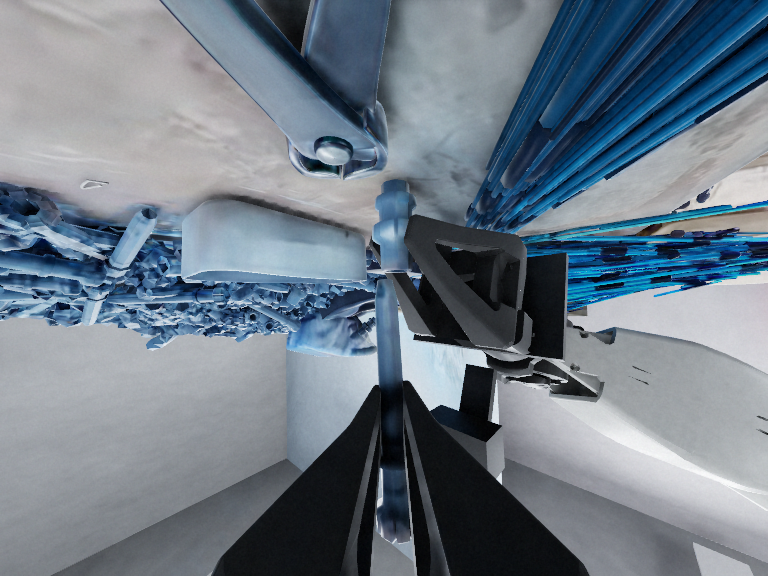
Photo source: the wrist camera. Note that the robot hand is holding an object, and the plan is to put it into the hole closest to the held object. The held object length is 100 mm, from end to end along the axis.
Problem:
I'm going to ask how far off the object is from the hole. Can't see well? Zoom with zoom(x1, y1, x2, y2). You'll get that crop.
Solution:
zoom(330, 230, 450, 350)
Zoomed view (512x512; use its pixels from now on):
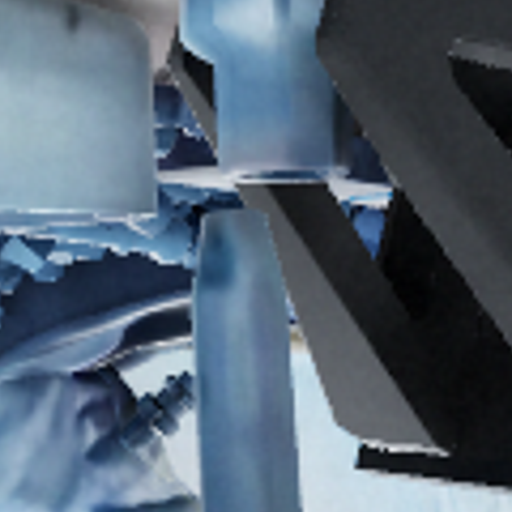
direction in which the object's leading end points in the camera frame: [-0.06, -0.99, 0.16]
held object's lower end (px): [233, 215]
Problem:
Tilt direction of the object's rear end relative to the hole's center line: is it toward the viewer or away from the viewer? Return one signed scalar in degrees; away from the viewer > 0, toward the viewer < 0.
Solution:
-6
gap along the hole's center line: 5 mm
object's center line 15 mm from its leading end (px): [242, 354]
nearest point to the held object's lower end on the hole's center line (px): [286, 217]
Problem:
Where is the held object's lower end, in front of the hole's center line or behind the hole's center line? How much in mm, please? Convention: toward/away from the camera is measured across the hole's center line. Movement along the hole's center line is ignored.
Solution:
Hard to tell from this view: somewhere between 11 mm in front and 7 mm behind. A closer look or another angle would help.
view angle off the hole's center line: 84 deg
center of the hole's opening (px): [285, 175]
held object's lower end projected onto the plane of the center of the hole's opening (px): [232, 171]
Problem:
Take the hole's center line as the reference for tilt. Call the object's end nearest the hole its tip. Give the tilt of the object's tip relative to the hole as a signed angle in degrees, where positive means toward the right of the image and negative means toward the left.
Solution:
-2°
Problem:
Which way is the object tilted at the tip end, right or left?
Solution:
Left
